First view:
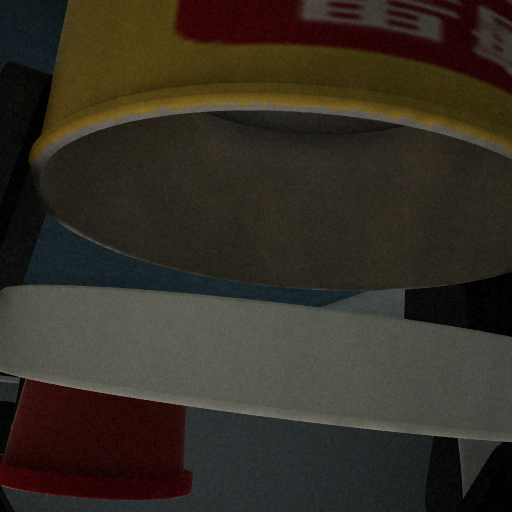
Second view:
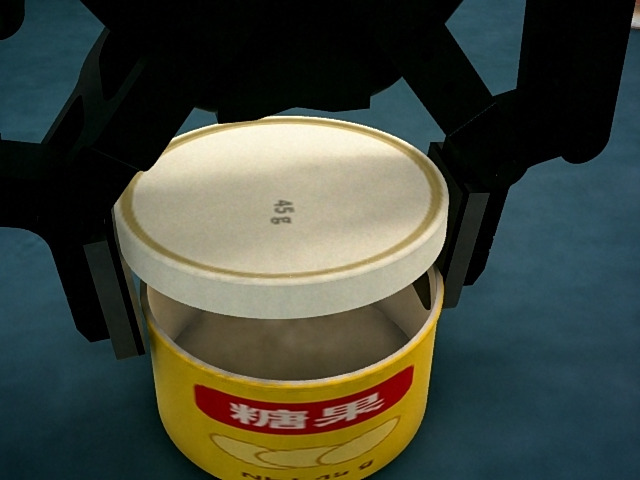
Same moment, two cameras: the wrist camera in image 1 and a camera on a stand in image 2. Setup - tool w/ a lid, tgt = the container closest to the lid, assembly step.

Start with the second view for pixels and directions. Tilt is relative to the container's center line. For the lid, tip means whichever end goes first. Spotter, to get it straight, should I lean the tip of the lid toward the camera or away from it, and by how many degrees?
Away from the camera, 5°
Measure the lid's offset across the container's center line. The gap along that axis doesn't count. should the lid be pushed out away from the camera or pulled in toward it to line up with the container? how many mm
pulled in toward the camera, 4.3 mm
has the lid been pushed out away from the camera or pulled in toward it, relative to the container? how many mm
pushed out away from the camera, 4.3 mm
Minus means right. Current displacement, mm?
2.1 mm
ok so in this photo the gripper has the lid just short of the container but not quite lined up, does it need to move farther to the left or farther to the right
farther to the right
